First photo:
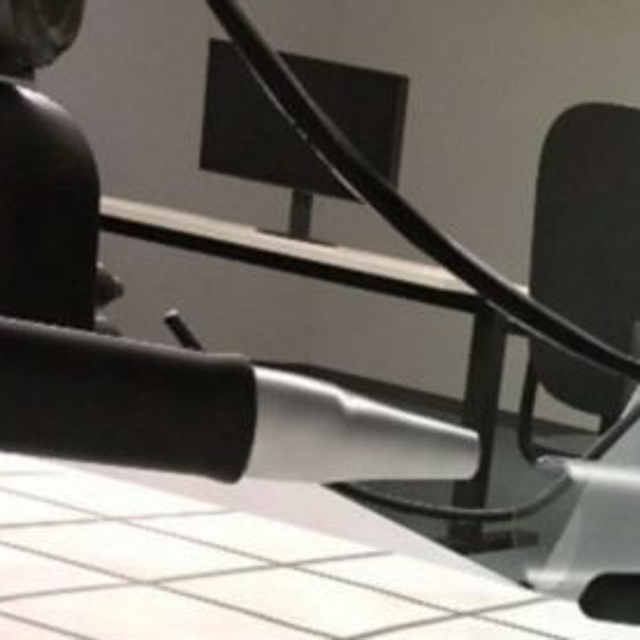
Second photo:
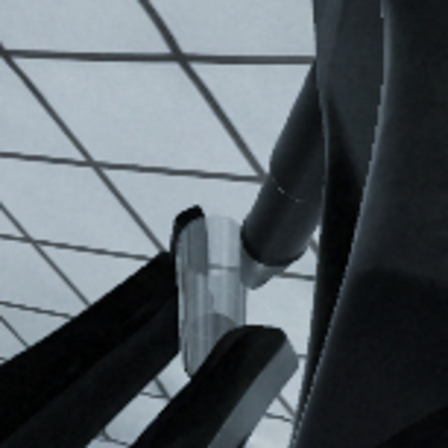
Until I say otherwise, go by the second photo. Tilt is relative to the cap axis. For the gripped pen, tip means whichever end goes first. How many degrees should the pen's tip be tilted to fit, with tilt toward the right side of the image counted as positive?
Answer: 9°
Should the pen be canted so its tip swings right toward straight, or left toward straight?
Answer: Right
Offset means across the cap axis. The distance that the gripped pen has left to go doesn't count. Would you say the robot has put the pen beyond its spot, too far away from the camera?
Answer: No
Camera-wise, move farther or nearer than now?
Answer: Farther
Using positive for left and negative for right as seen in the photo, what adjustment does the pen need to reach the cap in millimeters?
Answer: +5 mm
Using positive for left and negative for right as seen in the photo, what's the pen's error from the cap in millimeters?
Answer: -5 mm
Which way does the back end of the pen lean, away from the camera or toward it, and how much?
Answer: Toward the camera, 5 degrees.
